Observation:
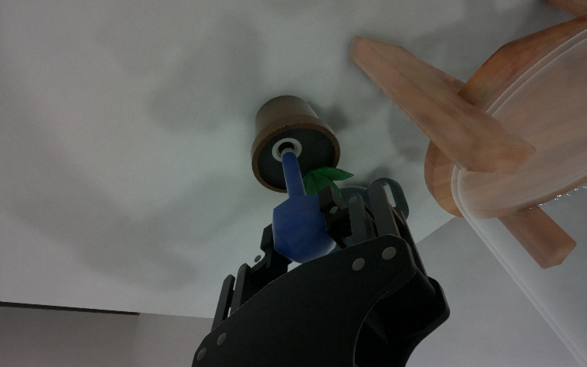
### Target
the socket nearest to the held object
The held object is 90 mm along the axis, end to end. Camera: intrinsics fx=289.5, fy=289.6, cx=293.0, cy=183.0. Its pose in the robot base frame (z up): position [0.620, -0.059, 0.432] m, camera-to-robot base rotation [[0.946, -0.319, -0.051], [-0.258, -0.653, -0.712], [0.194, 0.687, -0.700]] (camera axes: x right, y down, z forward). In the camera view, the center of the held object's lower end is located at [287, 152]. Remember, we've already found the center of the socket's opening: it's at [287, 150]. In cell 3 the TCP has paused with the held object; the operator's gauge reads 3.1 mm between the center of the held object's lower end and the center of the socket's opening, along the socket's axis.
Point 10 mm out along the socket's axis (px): [289, 159]
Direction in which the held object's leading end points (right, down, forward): [-0.13, -0.62, 0.78]
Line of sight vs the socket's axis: 39 degrees
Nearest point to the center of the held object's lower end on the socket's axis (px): [287, 153]
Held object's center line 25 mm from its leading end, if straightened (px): [294, 176]
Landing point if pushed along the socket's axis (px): [287, 150]
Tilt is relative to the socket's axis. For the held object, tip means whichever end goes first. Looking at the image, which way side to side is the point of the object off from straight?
Right
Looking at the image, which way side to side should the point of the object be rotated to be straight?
Left
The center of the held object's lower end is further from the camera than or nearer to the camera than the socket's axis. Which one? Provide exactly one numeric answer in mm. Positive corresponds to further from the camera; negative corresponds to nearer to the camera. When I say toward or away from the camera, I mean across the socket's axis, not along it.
0
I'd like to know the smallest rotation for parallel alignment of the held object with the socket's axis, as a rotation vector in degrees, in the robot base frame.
[7, 2, 0]
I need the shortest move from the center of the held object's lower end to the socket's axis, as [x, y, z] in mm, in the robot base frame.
[-0.1, -0.2, 0.0]
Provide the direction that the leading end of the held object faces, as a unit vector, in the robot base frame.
[0.03, -0.12, -0.99]
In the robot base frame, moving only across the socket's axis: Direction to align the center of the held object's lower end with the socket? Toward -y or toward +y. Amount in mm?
0 mm
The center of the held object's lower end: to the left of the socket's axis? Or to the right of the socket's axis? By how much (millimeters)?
0 mm
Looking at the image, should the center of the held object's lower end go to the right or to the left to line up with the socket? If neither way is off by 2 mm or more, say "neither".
neither
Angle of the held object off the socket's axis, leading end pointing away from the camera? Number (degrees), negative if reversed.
7
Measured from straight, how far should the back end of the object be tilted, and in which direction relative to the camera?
7°, away from the camera
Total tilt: 7 degrees
